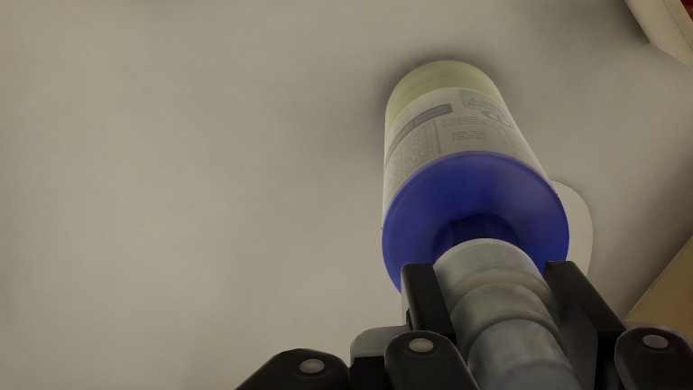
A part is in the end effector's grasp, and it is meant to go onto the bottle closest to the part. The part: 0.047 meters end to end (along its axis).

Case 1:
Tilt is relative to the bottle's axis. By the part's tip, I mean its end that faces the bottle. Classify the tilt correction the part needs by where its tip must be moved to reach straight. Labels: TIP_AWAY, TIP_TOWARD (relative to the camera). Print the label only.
TIP_TOWARD
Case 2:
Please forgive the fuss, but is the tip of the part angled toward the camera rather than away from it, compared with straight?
No
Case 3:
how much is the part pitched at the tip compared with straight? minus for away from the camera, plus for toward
-5°
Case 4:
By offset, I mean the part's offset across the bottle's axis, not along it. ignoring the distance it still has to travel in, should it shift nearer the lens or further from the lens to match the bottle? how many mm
further from the lens, 2.4 mm
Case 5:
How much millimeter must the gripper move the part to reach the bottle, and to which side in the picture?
0.9 mm to the right
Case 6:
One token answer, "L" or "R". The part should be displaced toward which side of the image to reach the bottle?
R
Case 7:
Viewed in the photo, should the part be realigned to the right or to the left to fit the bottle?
Right
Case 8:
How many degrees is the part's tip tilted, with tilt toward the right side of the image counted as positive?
-5°
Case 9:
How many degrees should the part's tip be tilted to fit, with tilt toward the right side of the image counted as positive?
5°
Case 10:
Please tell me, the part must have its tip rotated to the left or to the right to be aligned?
To the right.
